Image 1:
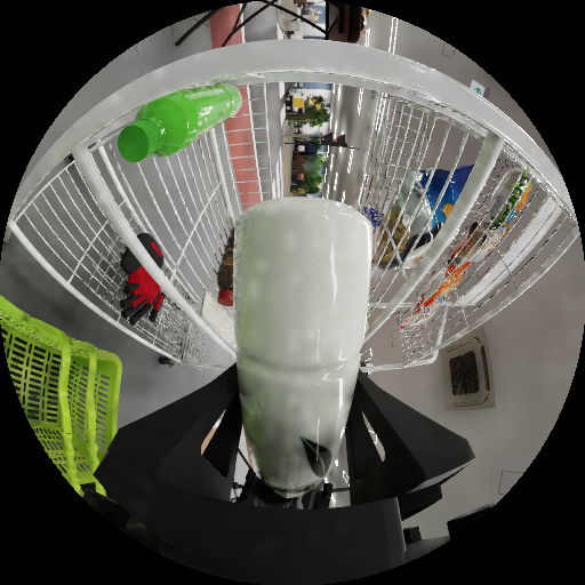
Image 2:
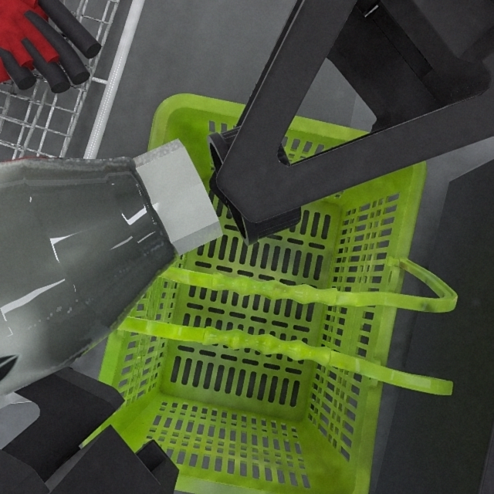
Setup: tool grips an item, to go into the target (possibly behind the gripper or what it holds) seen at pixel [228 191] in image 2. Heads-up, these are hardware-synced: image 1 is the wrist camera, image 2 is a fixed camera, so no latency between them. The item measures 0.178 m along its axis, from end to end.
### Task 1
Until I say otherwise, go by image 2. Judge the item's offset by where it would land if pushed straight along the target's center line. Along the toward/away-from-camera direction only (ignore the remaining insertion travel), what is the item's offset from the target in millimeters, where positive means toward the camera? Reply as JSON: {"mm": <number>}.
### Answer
{"mm": 9.9}
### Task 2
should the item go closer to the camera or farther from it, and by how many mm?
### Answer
farther from the camera, 9.9 mm
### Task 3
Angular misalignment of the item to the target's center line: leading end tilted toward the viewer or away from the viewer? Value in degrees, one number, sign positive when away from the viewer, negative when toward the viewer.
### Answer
1
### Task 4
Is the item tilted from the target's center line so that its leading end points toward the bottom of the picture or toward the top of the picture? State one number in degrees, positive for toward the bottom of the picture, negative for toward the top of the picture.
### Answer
-4
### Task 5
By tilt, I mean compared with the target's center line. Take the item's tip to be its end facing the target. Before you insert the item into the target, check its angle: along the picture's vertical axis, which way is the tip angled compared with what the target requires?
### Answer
Up
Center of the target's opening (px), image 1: (276, 489)
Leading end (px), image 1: (289, 484)
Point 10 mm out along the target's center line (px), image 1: (275, 483)
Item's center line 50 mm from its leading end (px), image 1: (292, 450)
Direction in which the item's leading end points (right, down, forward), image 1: [-0.04, 0.99, 0.16]
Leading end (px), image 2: (201, 187)
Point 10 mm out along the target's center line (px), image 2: (194, 203)
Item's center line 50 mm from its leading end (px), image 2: (16, 270)
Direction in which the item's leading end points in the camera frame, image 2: [0.90, -0.42, 0.08]
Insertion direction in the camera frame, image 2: [0.93, -0.35, 0.08]
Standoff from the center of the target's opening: 6.9 mm
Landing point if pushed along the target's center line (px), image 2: (226, 177)
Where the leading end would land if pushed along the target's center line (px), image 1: (289, 488)
